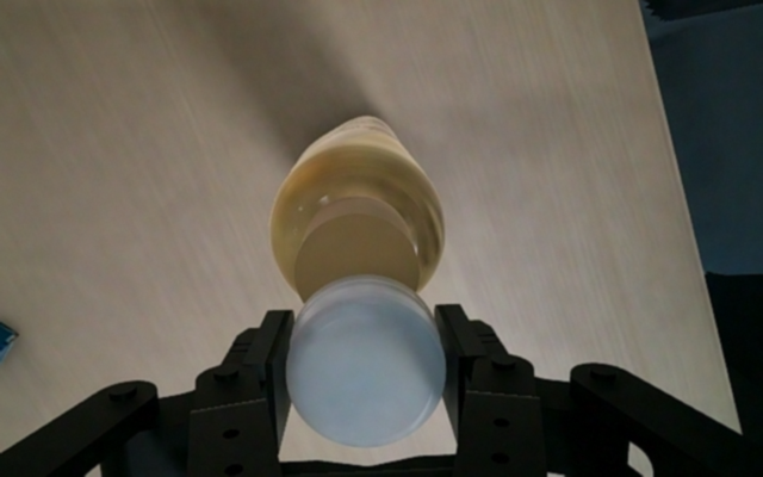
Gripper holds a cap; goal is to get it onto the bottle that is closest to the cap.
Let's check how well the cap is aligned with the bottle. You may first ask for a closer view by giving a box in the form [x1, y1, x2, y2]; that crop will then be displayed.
[160, 90, 530, 460]
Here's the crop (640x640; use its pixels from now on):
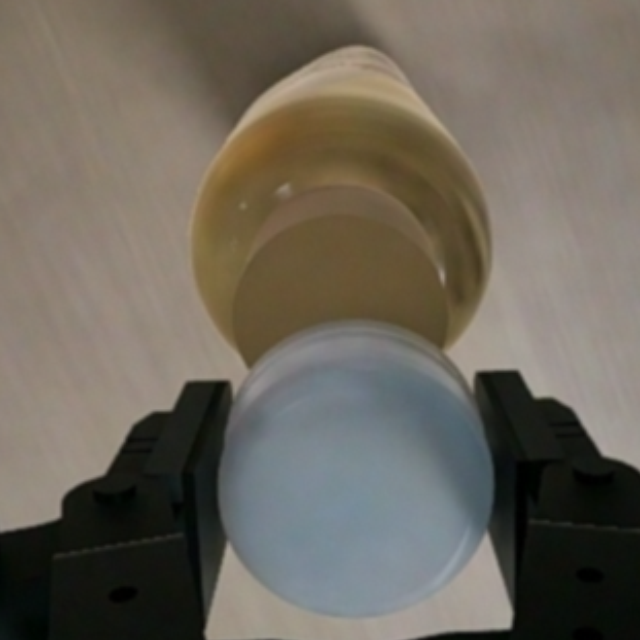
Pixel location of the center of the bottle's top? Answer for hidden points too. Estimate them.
[340, 319]
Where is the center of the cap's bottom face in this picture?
[354, 441]
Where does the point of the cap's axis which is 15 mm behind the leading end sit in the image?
[356, 481]
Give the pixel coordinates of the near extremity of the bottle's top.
[340, 213]
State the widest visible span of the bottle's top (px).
217
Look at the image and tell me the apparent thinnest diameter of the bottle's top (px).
203
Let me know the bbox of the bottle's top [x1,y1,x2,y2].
[232, 214, 448, 418]
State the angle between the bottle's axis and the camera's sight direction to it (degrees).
20
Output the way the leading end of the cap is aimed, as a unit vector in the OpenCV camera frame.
[-0.05, -0.19, 0.98]
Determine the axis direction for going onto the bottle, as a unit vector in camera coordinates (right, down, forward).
[-0.04, -0.27, 0.96]
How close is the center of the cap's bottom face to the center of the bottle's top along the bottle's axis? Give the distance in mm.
7.1 mm
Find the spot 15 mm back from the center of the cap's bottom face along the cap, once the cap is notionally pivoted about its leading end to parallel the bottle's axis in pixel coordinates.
[355, 488]
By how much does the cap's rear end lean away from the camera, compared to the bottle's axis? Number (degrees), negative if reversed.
-5
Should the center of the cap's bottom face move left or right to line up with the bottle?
left
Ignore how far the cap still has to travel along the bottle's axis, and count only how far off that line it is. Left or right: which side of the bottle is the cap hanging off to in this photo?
right
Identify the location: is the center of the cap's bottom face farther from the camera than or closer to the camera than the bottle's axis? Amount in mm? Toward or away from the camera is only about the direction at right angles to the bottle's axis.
18.4 mm farther
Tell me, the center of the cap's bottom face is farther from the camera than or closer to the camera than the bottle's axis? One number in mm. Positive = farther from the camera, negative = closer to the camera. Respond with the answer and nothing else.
+18.4
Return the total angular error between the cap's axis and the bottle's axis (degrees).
5
